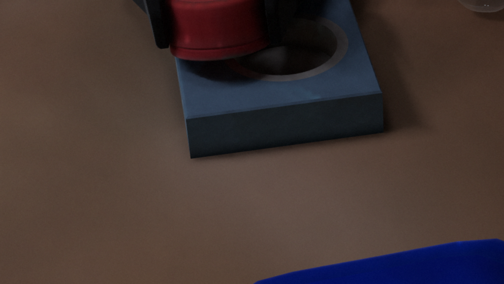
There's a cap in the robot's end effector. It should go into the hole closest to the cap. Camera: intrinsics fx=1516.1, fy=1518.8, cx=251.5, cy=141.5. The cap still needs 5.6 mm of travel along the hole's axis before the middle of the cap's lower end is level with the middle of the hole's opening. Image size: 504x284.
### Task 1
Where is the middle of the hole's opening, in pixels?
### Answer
(284, 45)
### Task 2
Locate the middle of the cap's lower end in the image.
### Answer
(221, 44)
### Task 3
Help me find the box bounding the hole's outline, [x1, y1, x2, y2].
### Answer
[231, 17, 337, 75]
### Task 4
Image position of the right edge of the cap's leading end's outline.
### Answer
(272, 38)
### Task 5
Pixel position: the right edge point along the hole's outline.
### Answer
(337, 41)
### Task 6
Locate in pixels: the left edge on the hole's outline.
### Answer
(231, 50)
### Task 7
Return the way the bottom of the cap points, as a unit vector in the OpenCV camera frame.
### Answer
[0.12, 0.93, 0.35]
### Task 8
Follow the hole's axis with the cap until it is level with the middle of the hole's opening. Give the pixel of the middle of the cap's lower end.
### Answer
(223, 59)
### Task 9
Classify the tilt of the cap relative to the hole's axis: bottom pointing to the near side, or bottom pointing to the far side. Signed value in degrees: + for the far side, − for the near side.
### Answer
-15
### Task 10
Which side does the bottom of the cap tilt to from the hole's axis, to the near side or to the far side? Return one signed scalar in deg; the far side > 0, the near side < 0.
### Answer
-15
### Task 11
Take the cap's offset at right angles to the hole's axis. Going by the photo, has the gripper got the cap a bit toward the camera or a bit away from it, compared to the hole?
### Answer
A bit toward the camera, 5 mm.
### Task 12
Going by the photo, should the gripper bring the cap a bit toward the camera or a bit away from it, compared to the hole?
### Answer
A bit away from the camera, 5 mm.
